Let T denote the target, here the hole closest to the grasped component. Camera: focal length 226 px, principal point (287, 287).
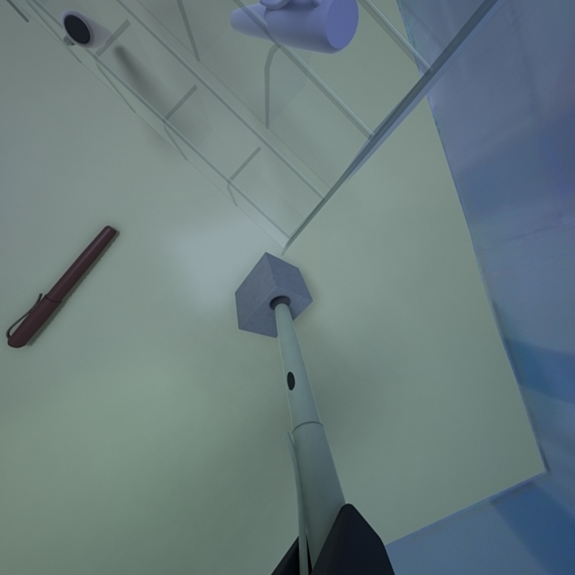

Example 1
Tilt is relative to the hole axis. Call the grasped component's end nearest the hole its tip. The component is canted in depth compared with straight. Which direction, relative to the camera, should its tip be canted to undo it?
Toward the camera

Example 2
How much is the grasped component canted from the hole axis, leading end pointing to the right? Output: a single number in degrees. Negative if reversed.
3

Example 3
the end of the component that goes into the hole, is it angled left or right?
right

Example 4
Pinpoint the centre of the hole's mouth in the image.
(280, 303)

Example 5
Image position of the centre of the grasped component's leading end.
(281, 307)

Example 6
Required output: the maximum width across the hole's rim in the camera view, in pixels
21 px

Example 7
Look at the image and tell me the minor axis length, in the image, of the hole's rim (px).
14 px

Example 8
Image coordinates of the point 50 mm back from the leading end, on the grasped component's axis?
(293, 362)

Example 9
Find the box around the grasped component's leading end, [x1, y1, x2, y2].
[274, 302, 287, 313]

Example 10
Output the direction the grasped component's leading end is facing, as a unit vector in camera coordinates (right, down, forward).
[-0.15, -0.51, 0.85]

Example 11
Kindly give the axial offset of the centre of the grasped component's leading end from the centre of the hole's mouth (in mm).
2.7 mm

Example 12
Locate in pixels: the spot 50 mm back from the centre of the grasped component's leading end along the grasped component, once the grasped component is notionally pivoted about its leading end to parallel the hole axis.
(300, 372)

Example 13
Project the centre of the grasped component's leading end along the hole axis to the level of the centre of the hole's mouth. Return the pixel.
(280, 305)
